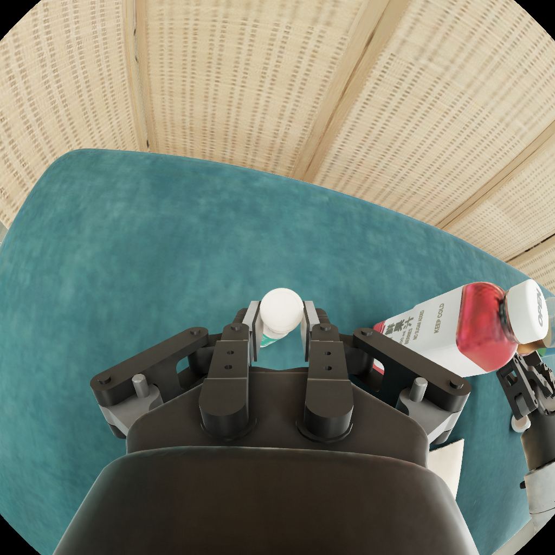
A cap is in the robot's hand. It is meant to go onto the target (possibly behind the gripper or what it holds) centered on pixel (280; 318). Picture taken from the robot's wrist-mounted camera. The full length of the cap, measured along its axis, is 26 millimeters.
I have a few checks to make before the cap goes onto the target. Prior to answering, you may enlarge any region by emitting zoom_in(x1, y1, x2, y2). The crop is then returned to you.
zoom_in(220, 270, 320, 370)
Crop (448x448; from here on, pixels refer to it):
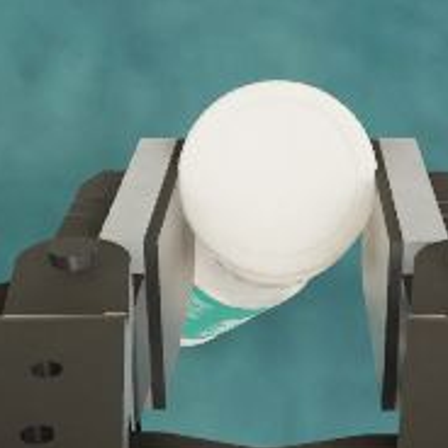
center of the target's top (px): (269, 217)
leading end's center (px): (277, 199)
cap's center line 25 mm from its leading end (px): (277, 177)
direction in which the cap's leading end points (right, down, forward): [0.02, 0.26, 0.97]
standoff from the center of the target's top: 4 mm
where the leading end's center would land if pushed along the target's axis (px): (271, 205)
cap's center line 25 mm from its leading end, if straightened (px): (323, 156)

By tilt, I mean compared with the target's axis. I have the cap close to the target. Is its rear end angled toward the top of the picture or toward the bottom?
Bottom

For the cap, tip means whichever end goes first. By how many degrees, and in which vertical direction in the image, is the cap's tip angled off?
7° up

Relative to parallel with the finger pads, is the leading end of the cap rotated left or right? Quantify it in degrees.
left, 1°

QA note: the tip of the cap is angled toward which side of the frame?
Right

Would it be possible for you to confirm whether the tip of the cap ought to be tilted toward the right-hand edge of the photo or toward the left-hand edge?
It ought to be tilted toward the left-hand edge.

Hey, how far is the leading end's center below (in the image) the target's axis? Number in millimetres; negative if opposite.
-2

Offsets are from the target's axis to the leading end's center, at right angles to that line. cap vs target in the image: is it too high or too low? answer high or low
high
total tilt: 15°
